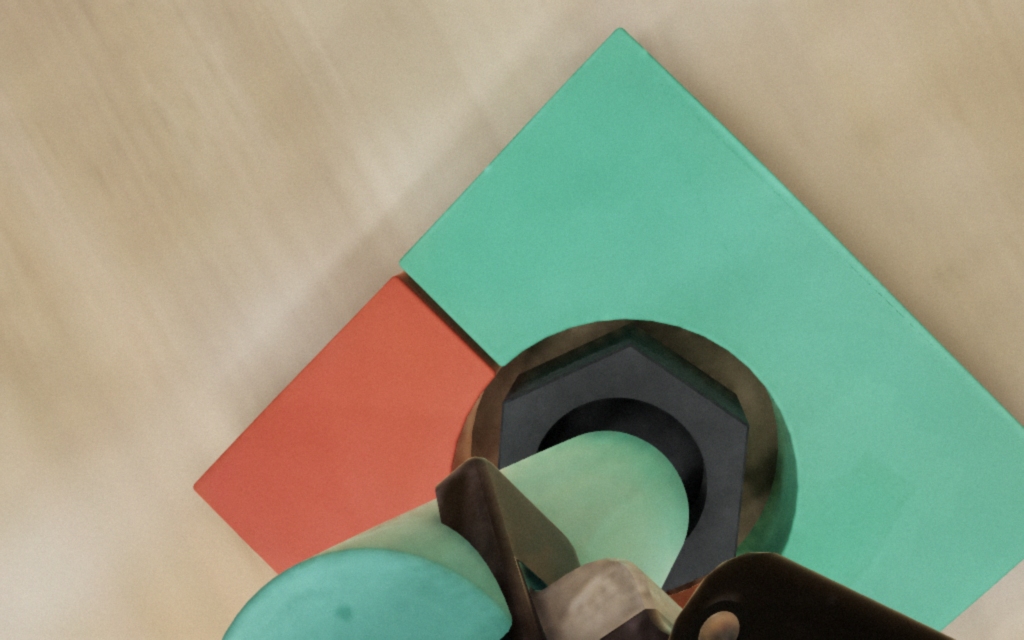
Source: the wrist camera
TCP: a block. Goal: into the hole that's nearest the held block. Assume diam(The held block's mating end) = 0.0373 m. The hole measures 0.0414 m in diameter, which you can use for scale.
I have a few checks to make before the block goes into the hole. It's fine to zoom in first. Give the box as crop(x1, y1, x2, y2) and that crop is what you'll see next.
crop(390, 240, 790, 640)
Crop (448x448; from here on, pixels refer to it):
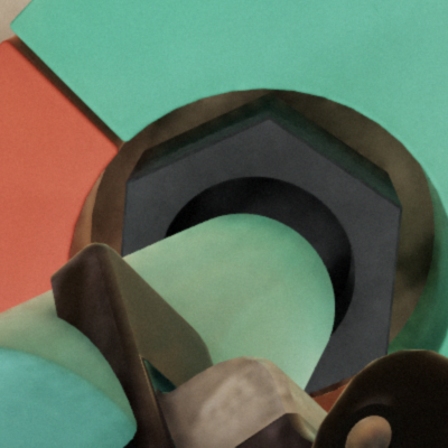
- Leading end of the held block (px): (244, 302)
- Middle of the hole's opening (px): (256, 272)
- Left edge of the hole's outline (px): (158, 263)
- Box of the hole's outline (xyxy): [159, 177, 354, 366]
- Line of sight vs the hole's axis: 16°
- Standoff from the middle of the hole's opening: 6.3 mm
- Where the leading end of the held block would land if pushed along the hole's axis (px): (245, 293)
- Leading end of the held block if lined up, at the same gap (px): (255, 280)
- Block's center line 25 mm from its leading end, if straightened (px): (241, 342)
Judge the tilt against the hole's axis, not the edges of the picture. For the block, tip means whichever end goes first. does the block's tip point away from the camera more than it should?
yes
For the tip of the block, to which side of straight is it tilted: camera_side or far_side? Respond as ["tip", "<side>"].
["tip", "far_side"]
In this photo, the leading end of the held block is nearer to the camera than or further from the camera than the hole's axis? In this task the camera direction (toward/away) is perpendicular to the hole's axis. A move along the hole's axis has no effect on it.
Further
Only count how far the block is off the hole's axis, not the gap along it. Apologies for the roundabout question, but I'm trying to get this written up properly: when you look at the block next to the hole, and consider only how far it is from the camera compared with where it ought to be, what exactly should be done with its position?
Move it closer to the camera
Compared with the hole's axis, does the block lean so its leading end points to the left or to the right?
Right
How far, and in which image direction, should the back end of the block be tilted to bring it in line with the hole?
8° to the right
